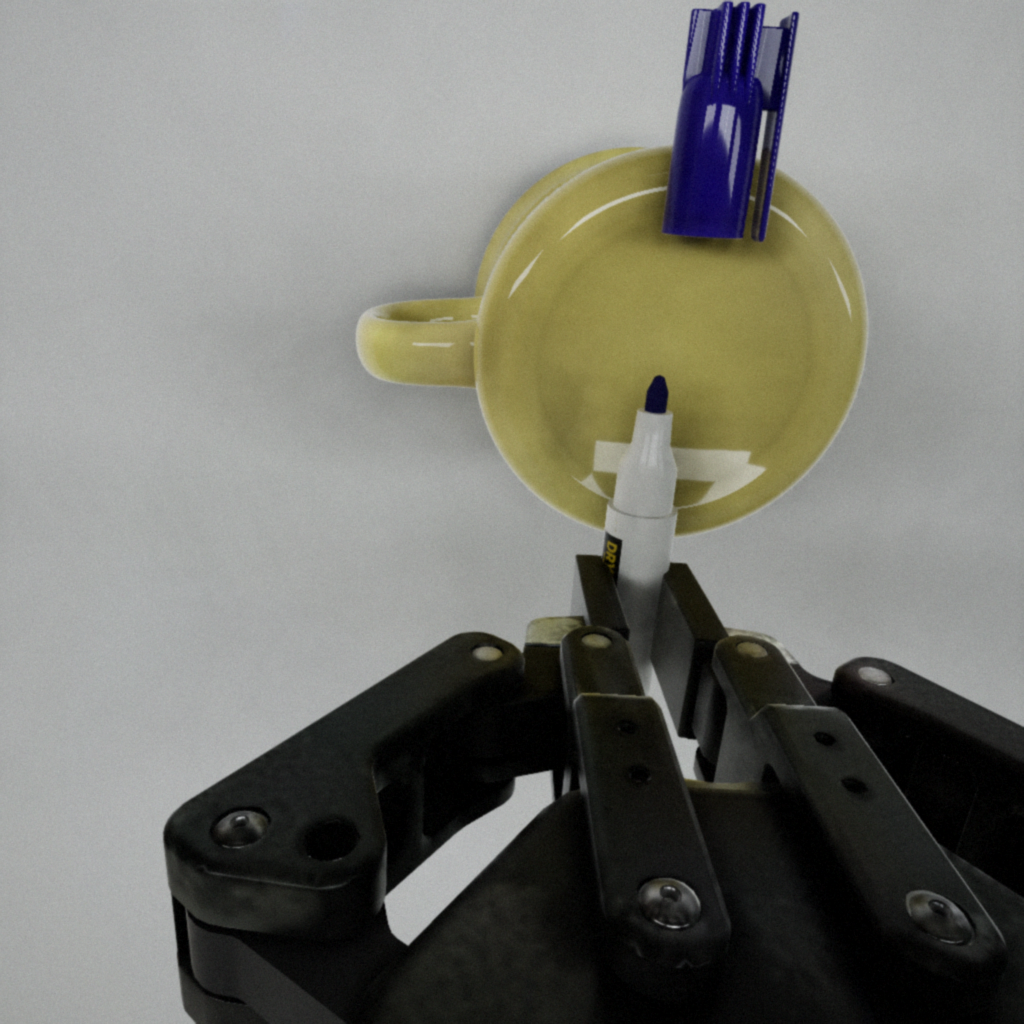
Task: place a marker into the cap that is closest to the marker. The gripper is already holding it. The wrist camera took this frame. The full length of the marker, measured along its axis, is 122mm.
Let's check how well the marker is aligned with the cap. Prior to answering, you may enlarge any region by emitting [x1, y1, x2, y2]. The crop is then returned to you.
[470, 170, 890, 590]
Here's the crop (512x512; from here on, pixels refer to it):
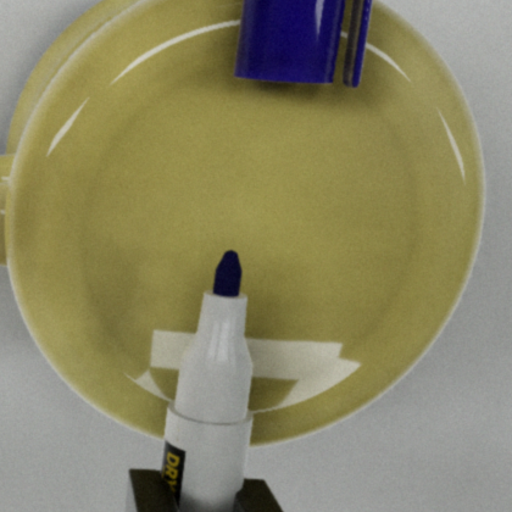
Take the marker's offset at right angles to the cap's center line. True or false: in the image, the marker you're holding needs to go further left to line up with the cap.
False
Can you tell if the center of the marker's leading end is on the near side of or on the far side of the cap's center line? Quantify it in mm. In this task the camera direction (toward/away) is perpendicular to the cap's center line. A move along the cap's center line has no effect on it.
Hard to tell from this view: probably between 15 mm to the near side and 7 mm to the far side. A closer look or another angle would help.
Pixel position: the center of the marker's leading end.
(231,249)
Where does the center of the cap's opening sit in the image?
(282,80)
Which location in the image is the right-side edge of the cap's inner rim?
(324,83)
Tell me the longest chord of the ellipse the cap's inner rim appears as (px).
84 px
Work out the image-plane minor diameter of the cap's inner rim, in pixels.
3 px
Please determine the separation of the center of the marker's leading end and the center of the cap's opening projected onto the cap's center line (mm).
27 mm
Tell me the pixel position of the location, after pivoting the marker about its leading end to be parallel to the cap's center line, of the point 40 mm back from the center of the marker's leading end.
(202,465)
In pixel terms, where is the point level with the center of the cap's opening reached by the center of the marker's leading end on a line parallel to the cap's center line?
(254,80)
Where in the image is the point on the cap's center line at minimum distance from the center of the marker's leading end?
(258,244)
